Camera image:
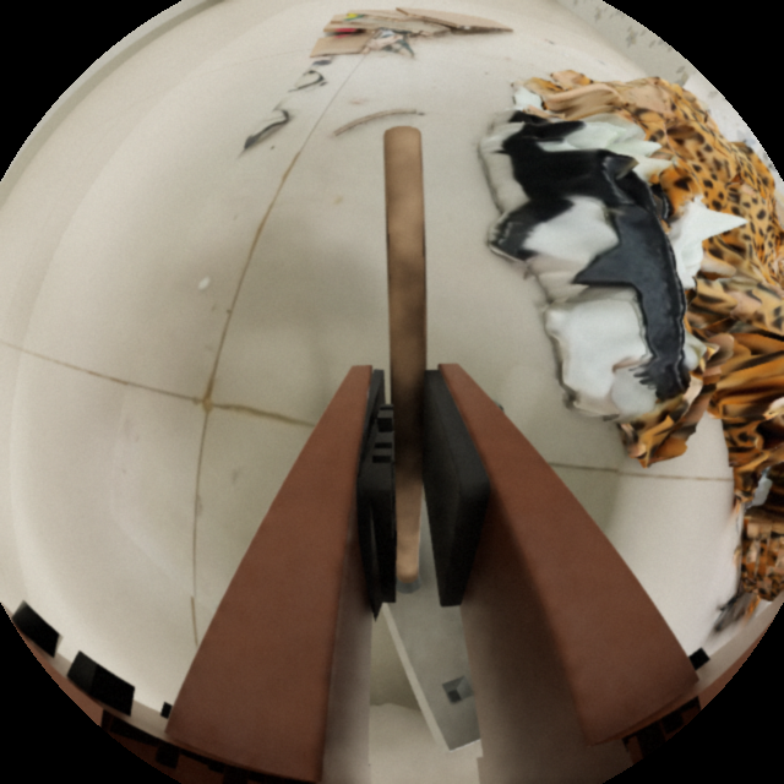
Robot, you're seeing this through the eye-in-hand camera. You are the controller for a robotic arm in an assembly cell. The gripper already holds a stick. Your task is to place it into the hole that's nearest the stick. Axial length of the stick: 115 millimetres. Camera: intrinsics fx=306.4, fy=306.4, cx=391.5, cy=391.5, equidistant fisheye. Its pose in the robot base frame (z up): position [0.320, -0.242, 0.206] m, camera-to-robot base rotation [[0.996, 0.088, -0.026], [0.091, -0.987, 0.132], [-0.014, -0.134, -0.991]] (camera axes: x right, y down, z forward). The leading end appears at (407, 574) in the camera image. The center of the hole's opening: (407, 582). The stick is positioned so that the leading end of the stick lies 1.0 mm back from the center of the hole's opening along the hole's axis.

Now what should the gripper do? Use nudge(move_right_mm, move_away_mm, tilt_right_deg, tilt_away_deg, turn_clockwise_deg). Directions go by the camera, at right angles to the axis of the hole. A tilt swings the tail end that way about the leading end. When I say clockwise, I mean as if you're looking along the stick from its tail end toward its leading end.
nudge(0.0, -2.6, -1, -1, 0)
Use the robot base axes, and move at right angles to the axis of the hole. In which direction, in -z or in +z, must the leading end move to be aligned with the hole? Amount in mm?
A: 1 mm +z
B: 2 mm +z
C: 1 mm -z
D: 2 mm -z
B
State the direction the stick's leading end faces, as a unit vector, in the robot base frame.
[0.10, -0.87, -0.48]
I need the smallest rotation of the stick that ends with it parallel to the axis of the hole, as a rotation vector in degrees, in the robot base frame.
[1, 0, 1]
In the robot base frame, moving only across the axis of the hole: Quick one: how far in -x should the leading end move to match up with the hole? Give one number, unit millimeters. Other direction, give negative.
0
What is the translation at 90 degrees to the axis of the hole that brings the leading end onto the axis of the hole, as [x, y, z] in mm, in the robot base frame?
[0.1, -1.3, 2.2]
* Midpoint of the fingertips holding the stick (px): (405, 425)
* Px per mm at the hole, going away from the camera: 2.5
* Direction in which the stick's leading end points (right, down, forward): [0.03, 0.93, 0.36]
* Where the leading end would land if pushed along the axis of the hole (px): (407, 575)
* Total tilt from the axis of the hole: 2°
